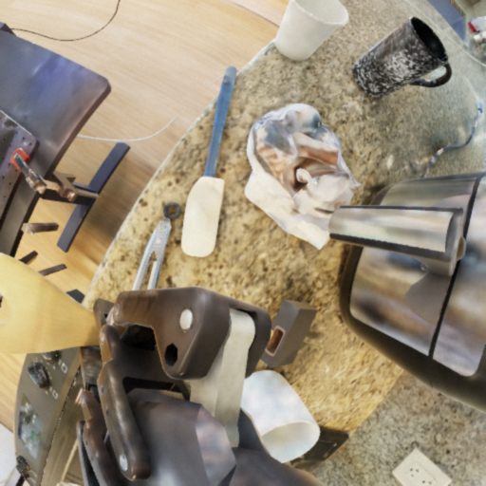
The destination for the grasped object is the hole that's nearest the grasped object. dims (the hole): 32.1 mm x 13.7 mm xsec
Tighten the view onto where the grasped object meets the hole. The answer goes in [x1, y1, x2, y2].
[220, 280, 320, 380]
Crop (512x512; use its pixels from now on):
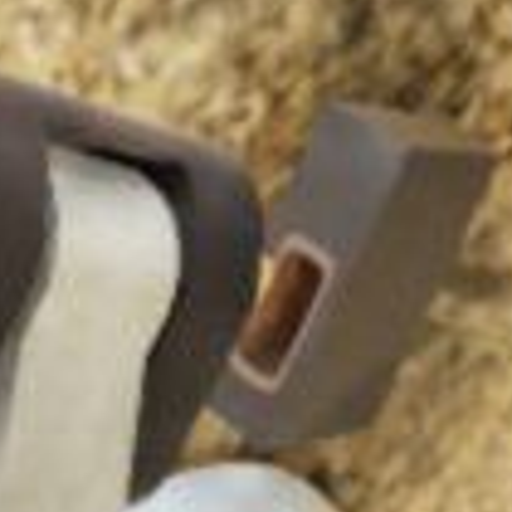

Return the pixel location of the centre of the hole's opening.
[280, 314]

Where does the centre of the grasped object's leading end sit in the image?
[244, 303]

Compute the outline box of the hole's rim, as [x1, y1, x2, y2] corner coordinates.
[234, 243, 328, 384]

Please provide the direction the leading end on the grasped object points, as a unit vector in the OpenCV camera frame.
[0.61, 0.30, 0.73]

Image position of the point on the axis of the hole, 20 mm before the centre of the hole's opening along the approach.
[228, 318]

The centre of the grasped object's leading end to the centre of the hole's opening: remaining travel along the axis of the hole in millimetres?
17.2 mm

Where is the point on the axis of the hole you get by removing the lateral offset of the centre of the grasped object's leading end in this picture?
[236, 317]

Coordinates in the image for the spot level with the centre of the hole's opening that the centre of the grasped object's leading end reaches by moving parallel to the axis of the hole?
[289, 300]

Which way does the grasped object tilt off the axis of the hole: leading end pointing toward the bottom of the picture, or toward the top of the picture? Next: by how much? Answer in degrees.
down, 1 degree

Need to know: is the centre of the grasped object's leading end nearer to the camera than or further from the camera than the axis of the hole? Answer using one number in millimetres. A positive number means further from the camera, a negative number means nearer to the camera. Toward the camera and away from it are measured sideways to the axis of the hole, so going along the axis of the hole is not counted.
-2.8

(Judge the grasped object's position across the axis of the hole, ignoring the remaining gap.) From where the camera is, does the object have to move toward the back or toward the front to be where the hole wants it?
back

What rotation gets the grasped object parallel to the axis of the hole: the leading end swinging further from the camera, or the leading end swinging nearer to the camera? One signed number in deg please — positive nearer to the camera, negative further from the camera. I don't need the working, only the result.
6
